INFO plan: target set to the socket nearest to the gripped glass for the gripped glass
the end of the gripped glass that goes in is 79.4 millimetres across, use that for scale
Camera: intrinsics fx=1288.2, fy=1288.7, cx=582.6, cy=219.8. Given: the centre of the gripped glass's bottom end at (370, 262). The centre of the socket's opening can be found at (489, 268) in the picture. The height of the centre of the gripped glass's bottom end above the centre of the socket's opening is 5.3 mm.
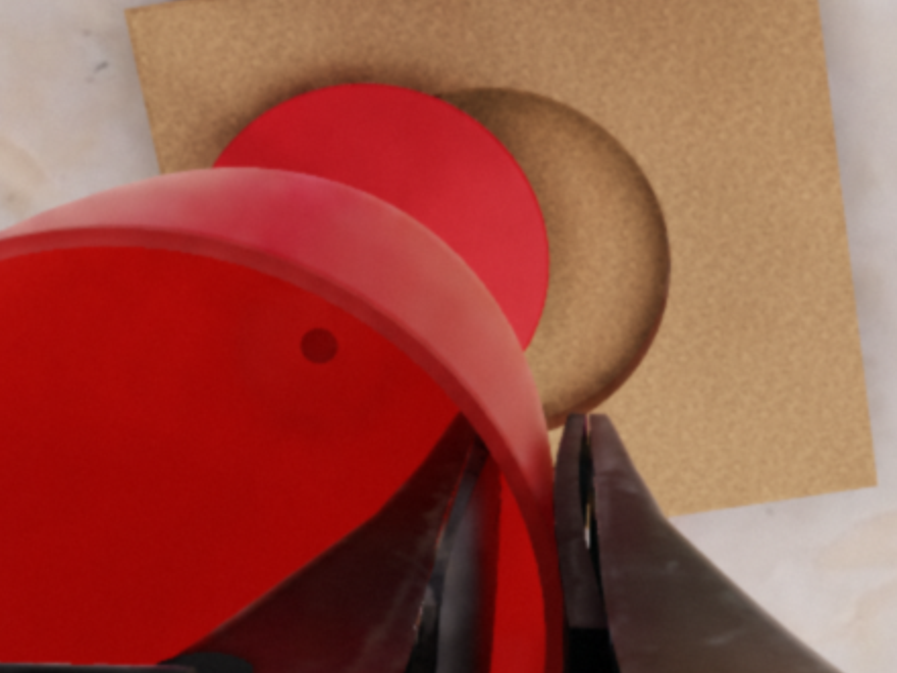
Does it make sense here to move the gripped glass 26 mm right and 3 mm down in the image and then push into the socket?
Yes. It's already straight, so go ahead.
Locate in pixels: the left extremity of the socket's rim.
(309, 268)
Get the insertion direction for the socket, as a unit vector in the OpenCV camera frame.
[0.00, -0.19, 0.98]
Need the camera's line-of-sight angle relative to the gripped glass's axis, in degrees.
15°
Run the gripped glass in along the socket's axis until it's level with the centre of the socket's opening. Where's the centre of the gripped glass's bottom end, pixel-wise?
(373, 257)
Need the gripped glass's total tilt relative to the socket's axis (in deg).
1°
